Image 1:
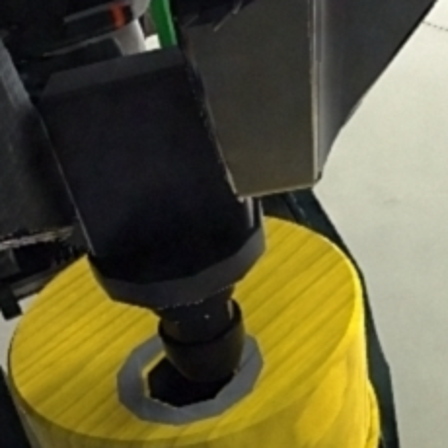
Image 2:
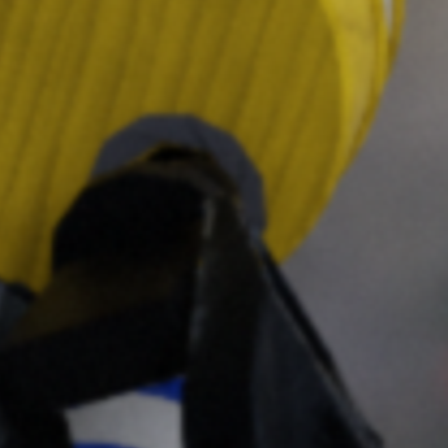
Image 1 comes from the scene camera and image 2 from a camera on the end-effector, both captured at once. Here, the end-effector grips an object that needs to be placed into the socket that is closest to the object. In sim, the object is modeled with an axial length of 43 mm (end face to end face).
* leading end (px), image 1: (210, 359)
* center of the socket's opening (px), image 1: (188, 369)
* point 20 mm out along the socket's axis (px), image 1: (154, 258)
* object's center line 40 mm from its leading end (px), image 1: (134, 93)
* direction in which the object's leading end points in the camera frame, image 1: [0.24, 0.70, 0.67]
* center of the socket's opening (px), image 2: (176, 202)
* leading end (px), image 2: (200, 196)
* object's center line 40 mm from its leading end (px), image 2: (103, 350)
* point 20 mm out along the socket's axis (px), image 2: (130, 265)
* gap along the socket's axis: 1.3 mm
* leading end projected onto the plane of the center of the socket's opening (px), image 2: (202, 192)
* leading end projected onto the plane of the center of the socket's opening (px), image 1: (212, 366)
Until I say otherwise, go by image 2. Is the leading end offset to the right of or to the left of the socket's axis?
right
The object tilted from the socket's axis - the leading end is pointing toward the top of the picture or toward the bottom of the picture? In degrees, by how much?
up, 1.2°
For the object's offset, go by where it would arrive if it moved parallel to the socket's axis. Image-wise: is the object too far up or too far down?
Too far up
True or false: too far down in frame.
False
